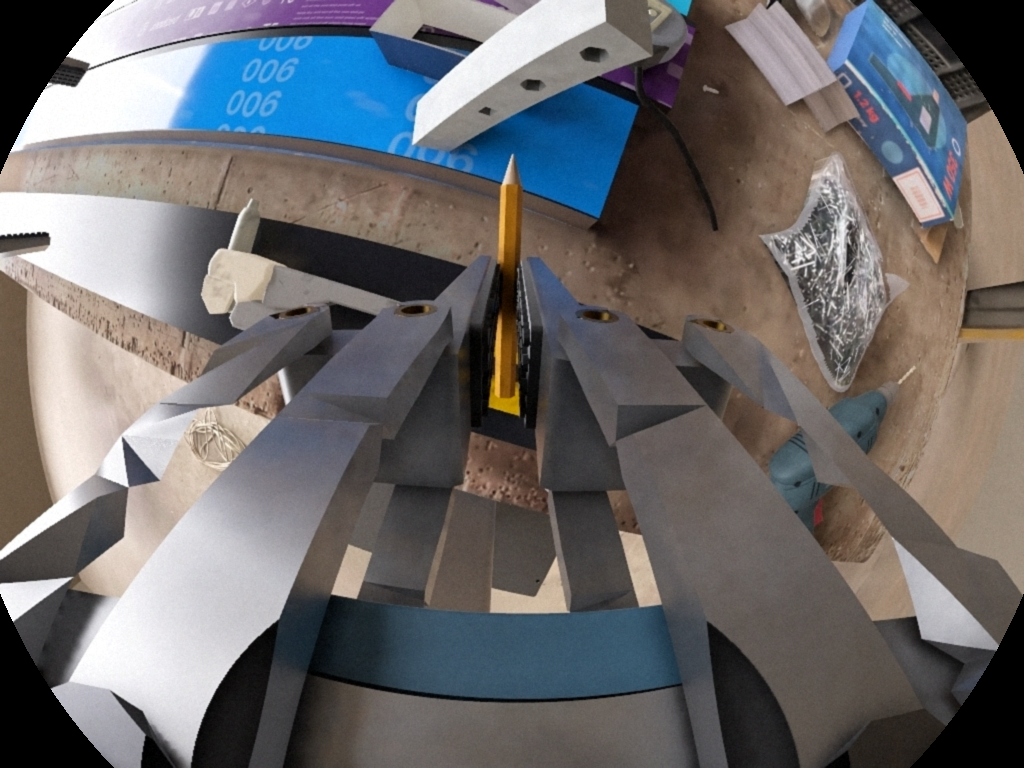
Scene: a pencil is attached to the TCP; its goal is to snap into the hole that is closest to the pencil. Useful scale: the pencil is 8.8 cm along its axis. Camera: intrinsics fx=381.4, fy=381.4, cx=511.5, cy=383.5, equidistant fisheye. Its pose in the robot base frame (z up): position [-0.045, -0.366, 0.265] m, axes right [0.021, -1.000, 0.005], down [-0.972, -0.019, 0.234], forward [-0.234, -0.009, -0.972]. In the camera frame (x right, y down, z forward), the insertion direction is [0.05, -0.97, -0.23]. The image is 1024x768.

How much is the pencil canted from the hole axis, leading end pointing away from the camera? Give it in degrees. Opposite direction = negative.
-5
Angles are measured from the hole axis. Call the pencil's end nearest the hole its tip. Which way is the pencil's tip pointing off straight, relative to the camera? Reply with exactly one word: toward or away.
toward
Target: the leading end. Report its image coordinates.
(513, 154)
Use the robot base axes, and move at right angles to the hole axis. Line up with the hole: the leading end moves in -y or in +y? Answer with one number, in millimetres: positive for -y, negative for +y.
5.9
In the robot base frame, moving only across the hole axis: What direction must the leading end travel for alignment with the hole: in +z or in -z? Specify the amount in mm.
-z, 9.5 mm
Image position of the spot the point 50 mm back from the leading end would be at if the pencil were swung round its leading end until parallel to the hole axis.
(505, 293)
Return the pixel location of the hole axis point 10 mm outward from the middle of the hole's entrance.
(532, 105)
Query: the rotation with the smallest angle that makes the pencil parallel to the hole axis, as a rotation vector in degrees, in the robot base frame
[0, 5, -1]
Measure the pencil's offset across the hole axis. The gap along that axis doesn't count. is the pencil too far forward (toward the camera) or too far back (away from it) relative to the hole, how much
too far forward, 9.6 mm
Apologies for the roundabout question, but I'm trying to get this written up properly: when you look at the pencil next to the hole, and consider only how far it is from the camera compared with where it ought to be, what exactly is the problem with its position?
It's too close to the camera
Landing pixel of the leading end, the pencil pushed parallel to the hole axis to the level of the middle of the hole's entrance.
(518, 72)
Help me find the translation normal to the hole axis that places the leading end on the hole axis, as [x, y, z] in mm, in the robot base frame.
[-0.2, -5.9, -9.5]
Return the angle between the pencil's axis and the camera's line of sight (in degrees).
74°
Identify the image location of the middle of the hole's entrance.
(533, 85)
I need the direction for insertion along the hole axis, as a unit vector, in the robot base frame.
[1.00, -0.03, 0.00]
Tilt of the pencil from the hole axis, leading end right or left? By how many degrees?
left, 1°
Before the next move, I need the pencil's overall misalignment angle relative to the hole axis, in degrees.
5°
